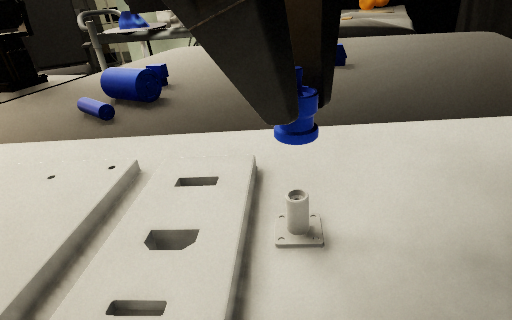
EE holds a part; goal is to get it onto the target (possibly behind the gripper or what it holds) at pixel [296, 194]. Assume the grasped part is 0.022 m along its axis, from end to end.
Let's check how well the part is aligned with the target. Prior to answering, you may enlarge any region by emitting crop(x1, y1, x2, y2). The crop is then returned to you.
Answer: crop(180, 60, 370, 250)
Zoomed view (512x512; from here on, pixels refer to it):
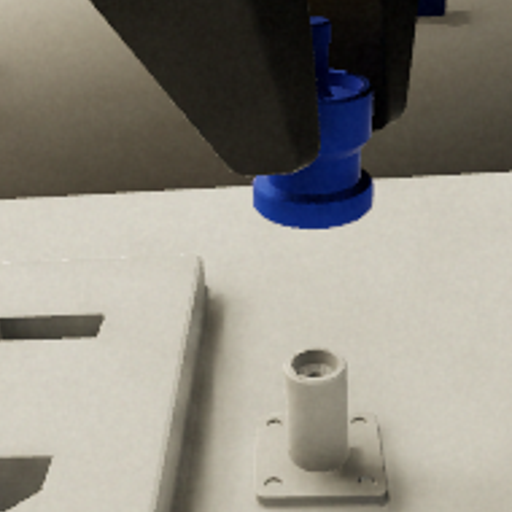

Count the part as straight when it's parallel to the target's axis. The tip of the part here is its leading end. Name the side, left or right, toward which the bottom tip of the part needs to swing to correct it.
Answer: right

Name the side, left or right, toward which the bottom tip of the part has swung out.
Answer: left

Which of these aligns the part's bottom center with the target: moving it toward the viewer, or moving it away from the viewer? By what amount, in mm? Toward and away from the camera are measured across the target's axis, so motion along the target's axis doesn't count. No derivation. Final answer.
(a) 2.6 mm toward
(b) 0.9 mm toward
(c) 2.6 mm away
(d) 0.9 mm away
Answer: a

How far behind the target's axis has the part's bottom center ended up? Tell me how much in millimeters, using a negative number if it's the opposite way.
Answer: 2.6

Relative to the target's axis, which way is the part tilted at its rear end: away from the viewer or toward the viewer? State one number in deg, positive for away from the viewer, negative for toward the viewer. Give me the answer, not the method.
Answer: -0.1

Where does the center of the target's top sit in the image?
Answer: (315, 363)

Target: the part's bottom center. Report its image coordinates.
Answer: (312, 204)

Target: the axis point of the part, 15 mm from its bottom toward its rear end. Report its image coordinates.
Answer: (313, 83)

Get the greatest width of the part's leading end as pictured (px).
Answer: 120

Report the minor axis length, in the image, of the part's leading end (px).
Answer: 50

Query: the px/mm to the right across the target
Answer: 7.6

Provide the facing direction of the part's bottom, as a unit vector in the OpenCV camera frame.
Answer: [0.05, 0.88, 0.48]

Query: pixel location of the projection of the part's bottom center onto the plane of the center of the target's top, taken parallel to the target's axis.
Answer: (317, 352)

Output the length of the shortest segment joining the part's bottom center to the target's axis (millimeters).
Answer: 2.6
